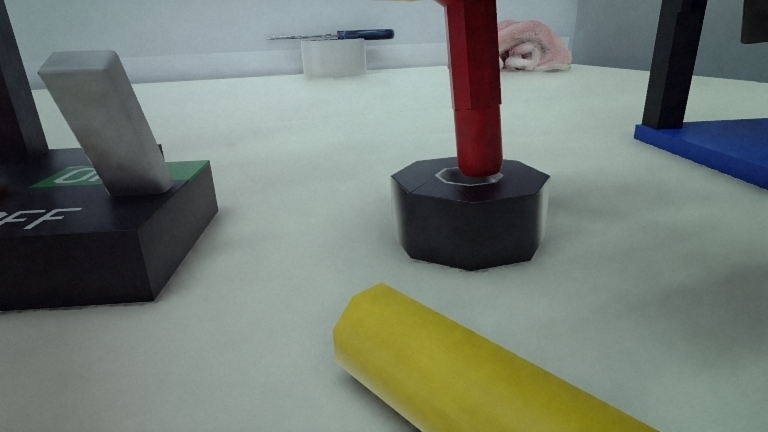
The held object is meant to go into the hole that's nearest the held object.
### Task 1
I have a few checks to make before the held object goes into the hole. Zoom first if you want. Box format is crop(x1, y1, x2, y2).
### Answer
crop(360, 0, 590, 230)
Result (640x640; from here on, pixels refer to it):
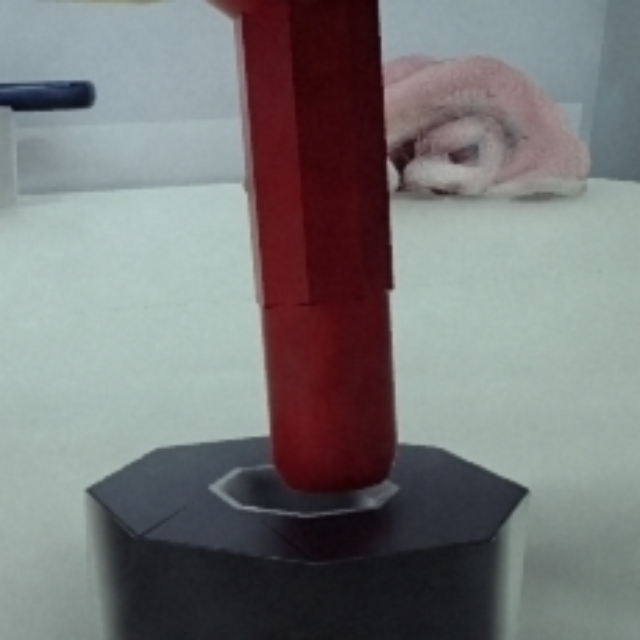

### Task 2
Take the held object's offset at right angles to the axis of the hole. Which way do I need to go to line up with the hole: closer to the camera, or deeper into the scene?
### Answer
Deeper into the scene.

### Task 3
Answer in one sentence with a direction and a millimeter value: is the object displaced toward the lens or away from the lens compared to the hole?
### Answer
It is displaced 3 mm toward the lens.

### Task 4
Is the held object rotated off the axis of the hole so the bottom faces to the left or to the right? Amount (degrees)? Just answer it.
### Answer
6 degrees right

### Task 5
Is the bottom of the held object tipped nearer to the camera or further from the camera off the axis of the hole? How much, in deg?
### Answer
5 degrees nearer

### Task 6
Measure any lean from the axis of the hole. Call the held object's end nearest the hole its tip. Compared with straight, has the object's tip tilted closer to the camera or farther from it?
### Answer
Closer to the camera.

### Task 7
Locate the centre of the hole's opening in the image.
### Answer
(302, 487)

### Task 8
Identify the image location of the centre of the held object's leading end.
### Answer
(336, 482)

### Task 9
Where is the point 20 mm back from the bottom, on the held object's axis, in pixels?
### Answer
(323, 288)

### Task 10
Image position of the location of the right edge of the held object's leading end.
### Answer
(394, 477)

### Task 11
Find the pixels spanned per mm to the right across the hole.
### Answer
9.4

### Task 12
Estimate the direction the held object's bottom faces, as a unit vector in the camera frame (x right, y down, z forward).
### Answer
[0.12, 0.96, 0.27]

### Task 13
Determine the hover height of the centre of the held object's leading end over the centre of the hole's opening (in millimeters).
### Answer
2

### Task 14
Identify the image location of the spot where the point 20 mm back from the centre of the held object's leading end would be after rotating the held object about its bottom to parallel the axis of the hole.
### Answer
(344, 289)

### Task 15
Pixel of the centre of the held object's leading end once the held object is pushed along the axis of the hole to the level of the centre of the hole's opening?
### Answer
(335, 496)

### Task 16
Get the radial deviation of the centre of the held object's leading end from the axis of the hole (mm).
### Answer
5
